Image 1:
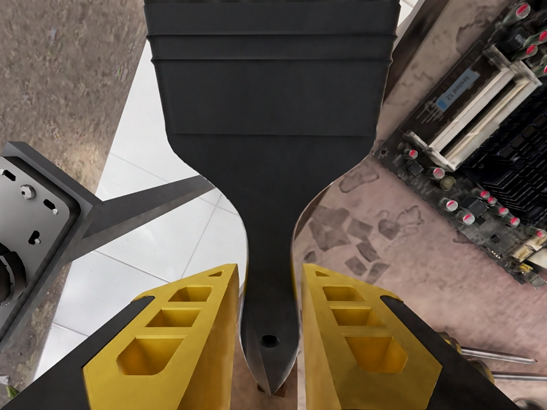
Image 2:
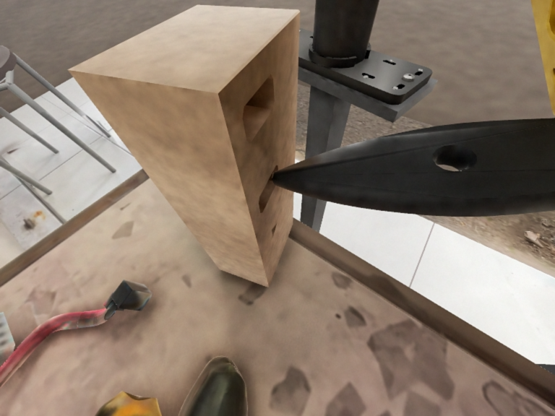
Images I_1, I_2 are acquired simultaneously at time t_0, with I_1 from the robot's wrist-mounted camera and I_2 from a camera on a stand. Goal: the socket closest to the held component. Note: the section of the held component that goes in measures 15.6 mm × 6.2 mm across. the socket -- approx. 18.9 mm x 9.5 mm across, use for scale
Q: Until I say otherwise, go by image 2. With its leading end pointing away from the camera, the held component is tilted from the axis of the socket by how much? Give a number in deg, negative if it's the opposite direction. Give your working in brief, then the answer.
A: If it were straight, the held component would be seen about 74° from end-on
It's seen about 72° from end-on
Its back end leans 74 - 72 = 2° closer to the camera, so its leading end points farther from the camera
So: 2
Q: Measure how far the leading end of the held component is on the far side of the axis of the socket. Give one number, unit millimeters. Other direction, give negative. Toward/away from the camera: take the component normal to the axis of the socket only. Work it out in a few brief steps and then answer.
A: Image 2: leading end at (273, 178), socket at (269, 188)
Image 1: leading end at (270, 391), socket at (272, 386)
Let g be the gap along the axis, d the offset away from image 2's camera, and s the offset downward in image 2
s ≈ -3.8 mm
In image 2 it looks 0.6 mm out along the axis: 0.96 g + 0.29 d + 0.01 s = 0.6
In image 1 it looks -0.4 mm across the axis (right is positive): -0.76 d + 0.65 s = -0.4
Solving: g = 1.5 mm, d = -2.7 mm
So: -2.7
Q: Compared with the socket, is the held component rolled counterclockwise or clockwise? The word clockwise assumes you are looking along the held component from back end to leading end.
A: counterclockwise
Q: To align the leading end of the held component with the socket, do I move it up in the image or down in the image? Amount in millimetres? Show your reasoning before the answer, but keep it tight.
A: Leading end at (273, 178), socket at (269, 188)
Gap along the axis ≈ 1.5 mm
Pushed straight in, it lands at (269, 177)
Its miss has a component of 10.5 px up in the image
Scale that way ≈ 2.76 px/mm
Offset = 10.5 / 2.76 = 3.8 mm
So: 3.8 mm down
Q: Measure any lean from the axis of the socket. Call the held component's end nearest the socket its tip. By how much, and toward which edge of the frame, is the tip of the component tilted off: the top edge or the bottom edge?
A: 16° toward the bottom edge
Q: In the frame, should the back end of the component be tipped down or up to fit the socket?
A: down
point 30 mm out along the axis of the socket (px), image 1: (283, 347)
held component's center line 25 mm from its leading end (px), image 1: (270, 366)
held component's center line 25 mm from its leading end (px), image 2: (347, 174)
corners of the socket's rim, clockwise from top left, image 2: (277, 162), (278, 179), (260, 215), (257, 200)
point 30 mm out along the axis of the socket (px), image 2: (351, 209)
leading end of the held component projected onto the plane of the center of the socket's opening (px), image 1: (269, 393)
